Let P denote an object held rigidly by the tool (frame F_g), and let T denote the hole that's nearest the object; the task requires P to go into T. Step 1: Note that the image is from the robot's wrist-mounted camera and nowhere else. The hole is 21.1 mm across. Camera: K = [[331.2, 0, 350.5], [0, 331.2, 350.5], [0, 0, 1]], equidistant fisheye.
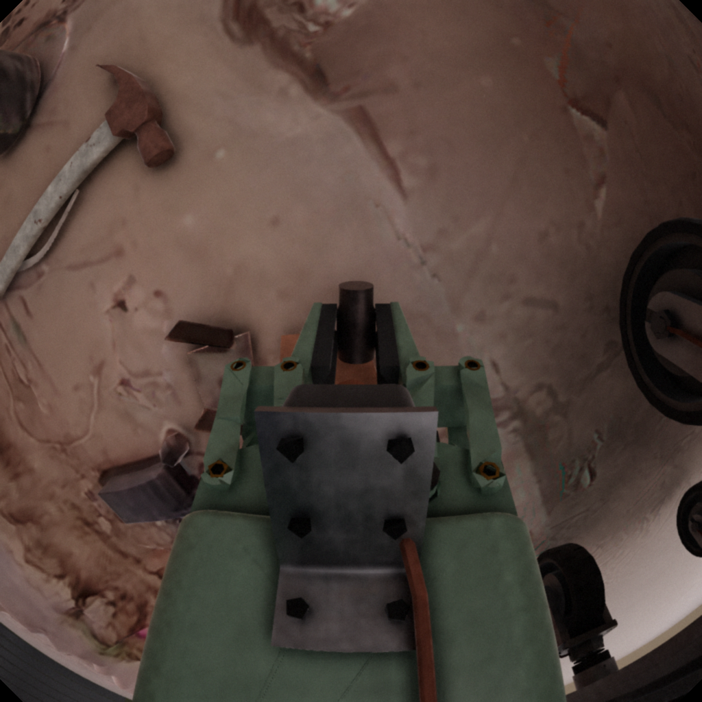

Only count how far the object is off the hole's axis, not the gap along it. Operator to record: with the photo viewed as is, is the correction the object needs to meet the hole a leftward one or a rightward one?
Leftward
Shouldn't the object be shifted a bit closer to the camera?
Yes
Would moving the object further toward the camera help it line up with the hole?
Yes
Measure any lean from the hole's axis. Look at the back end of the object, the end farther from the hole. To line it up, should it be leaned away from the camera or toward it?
Toward it
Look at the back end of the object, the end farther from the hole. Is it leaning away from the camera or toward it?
Away
